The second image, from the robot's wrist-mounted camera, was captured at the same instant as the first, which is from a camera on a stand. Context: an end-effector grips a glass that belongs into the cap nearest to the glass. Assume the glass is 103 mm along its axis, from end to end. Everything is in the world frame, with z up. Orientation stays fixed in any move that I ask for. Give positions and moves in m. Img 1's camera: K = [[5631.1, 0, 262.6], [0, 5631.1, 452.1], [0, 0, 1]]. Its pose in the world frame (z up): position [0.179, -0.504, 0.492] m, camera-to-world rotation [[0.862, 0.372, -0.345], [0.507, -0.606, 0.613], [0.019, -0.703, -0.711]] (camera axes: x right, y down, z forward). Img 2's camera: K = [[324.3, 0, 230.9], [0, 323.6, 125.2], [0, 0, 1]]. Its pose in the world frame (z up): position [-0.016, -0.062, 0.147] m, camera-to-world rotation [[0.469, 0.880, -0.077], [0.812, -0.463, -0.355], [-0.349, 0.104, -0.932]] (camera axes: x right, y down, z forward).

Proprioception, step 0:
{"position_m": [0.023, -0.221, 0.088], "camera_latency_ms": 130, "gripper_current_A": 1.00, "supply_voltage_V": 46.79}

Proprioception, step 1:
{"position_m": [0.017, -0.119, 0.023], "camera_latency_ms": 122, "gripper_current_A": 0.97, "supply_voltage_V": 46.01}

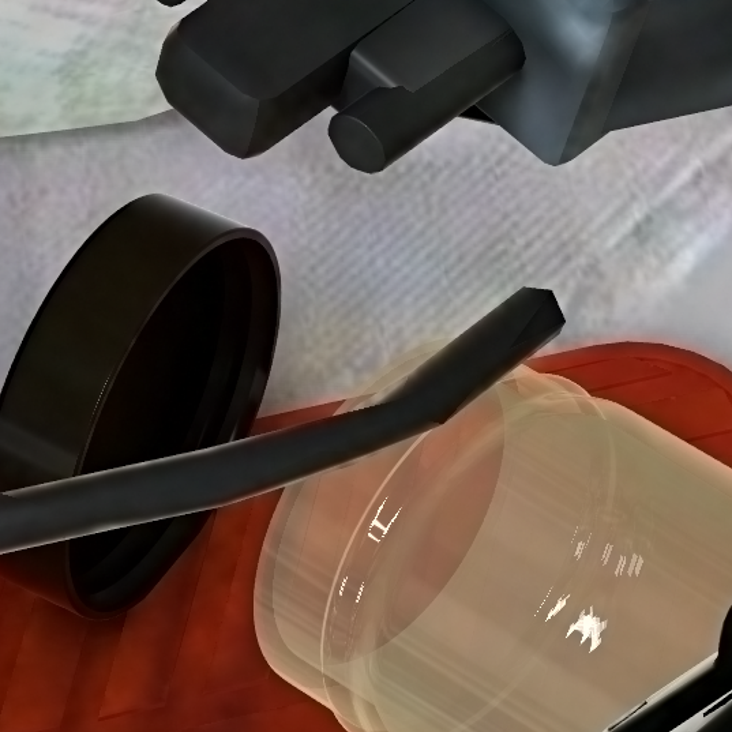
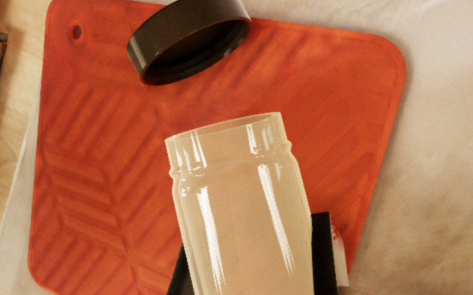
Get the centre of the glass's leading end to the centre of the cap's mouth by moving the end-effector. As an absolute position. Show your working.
Now at [0.017, -0.119, 0.023]
Move by [-0.030, 0.003, -0.004]
x: 0.017 - 0.030 = -0.013
y: -0.119 + 0.003 = -0.116
z: 0.023 - 0.004 = 0.019
Answer: [-0.013, -0.116, 0.019]
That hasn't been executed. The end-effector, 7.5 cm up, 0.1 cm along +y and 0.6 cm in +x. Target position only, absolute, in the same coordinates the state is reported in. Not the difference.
[0.023, -0.118, 0.098]
